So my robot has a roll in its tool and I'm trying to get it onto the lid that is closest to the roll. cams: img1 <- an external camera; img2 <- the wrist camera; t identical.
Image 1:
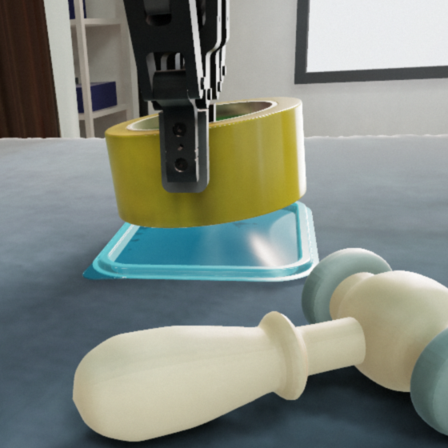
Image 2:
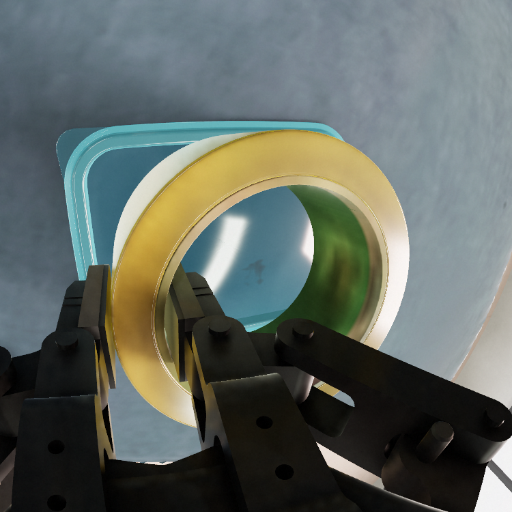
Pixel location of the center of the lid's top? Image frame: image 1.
(211, 227)
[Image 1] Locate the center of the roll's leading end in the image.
(209, 199)
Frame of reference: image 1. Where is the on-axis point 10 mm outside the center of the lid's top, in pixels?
(210, 211)
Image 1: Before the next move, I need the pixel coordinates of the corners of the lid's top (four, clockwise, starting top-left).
(143, 199), (305, 197), (315, 271), (87, 267)
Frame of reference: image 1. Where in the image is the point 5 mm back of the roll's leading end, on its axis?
(208, 191)
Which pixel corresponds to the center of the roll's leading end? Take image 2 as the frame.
(238, 260)
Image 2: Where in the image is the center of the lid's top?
(228, 246)
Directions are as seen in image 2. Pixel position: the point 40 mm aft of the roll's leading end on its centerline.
(278, 300)
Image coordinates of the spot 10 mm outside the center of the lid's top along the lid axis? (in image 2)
(235, 254)
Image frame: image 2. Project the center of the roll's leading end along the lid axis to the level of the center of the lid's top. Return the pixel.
(225, 245)
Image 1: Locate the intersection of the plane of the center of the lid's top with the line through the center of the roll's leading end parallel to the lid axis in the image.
(210, 228)
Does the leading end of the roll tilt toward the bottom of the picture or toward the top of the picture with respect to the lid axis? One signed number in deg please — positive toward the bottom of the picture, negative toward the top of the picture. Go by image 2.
5
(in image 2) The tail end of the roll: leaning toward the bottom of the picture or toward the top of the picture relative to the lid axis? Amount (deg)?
up, 5°
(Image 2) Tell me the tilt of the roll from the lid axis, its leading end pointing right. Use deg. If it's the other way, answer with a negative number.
1
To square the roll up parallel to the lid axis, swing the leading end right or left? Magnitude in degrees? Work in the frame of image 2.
left, 1°
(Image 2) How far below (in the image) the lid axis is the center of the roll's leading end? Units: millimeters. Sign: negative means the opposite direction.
-0.4
